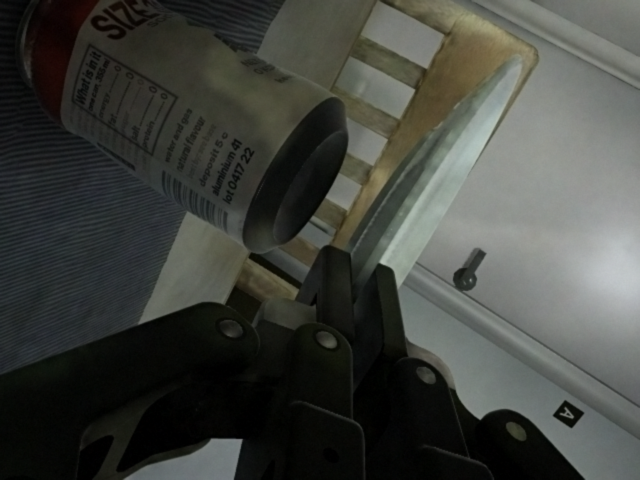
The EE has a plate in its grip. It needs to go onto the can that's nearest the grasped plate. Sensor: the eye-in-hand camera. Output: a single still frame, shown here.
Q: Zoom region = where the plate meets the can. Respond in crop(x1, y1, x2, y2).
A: crop(180, 110, 510, 440)
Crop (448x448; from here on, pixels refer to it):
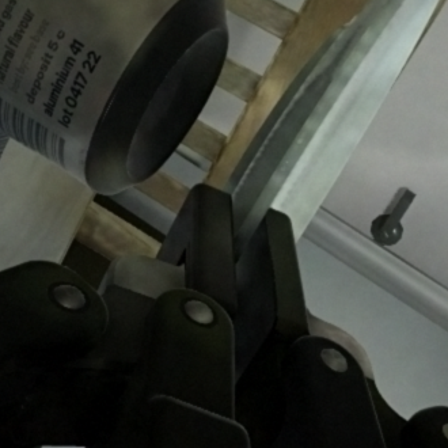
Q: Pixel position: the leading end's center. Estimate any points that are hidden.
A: x=270, y=155
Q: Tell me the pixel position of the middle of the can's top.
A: x=175, y=110
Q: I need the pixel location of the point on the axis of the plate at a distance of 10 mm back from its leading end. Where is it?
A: x=303, y=176
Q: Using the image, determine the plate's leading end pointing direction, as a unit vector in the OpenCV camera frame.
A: [-0.82, -0.53, 0.20]
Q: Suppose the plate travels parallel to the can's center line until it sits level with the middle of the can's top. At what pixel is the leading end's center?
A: x=175, y=94
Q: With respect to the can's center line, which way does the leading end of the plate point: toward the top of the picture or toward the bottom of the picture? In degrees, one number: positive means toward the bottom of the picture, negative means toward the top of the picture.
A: 1
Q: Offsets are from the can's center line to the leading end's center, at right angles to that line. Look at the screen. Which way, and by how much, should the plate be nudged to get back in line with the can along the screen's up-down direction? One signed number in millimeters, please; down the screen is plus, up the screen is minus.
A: +3.5 mm
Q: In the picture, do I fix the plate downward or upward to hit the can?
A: Fix it downward in the picture.
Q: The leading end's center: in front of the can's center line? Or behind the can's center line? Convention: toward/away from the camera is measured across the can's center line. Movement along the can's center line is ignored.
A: In front
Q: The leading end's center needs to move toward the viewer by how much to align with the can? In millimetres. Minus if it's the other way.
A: -8.3
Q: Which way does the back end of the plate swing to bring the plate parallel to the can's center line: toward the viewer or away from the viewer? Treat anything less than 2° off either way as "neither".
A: neither
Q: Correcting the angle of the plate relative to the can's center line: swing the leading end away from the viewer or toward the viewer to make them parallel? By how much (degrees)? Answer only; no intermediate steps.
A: 0°
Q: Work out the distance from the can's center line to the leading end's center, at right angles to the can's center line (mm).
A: 9.1
